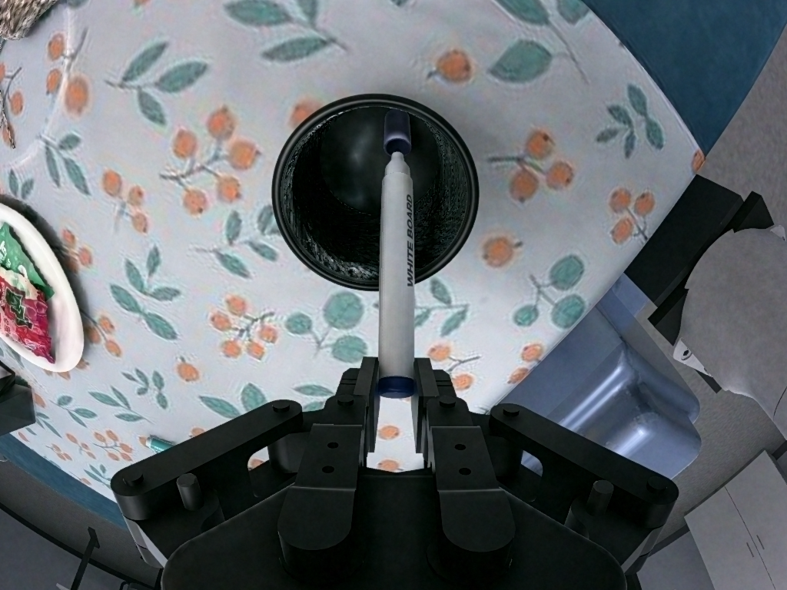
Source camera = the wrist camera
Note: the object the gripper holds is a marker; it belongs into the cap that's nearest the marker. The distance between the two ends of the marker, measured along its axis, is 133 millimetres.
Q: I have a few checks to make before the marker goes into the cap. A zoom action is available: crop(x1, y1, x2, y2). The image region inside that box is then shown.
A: crop(350, 90, 450, 190)
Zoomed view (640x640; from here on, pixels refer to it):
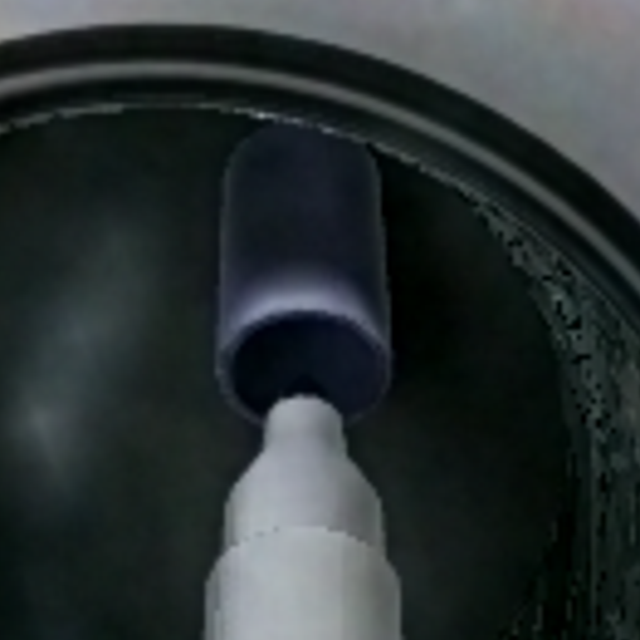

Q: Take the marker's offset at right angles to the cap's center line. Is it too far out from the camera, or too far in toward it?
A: Too far in toward the camera, 7.3 mm.

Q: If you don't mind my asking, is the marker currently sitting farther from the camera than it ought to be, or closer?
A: closer

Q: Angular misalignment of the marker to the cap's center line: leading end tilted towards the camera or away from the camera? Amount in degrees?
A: 0°

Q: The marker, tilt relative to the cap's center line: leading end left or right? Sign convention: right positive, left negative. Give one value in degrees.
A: 1
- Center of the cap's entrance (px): (304, 372)
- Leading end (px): (303, 378)
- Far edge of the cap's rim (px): (305, 427)
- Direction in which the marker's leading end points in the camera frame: [0.01, -0.89, 0.46]
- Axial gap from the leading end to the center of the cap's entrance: 9.1 mm
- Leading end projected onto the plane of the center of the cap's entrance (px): (302, 312)
